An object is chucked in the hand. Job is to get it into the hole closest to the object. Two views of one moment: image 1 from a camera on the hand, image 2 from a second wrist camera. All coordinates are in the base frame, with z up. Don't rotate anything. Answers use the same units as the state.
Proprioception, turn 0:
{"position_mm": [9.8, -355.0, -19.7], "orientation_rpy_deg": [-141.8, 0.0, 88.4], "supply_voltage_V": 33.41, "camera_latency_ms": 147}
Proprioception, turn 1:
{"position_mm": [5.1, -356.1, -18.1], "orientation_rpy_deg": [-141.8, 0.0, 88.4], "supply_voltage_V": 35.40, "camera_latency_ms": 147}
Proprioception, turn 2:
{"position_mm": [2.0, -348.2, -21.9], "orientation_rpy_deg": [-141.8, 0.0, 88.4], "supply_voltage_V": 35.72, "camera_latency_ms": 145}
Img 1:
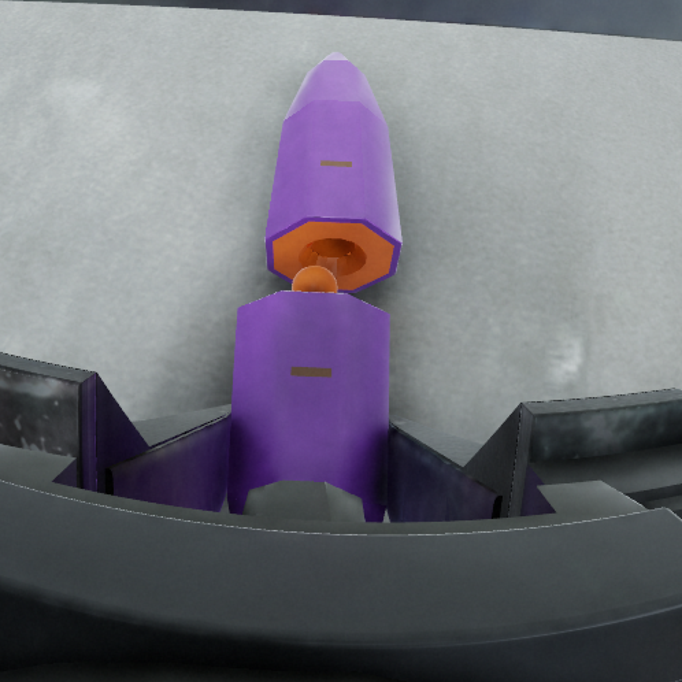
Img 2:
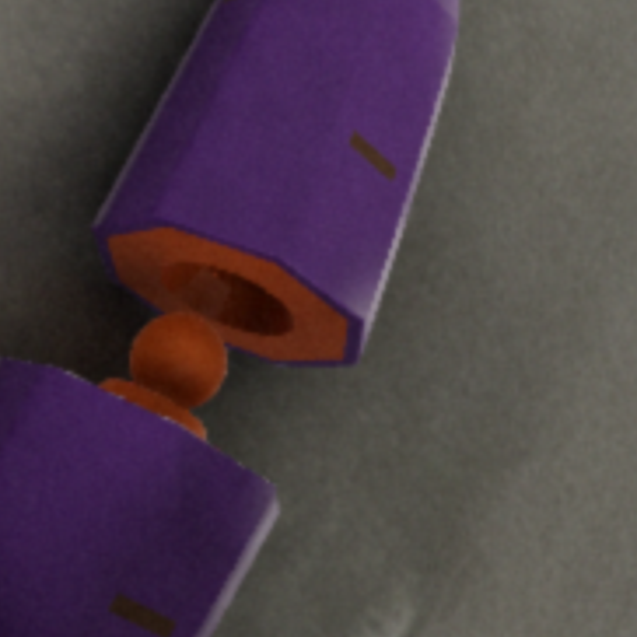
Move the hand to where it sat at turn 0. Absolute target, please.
[9.8, -355.0, -19.7]
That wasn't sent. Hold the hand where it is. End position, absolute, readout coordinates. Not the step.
[2.0, -348.2, -21.9]
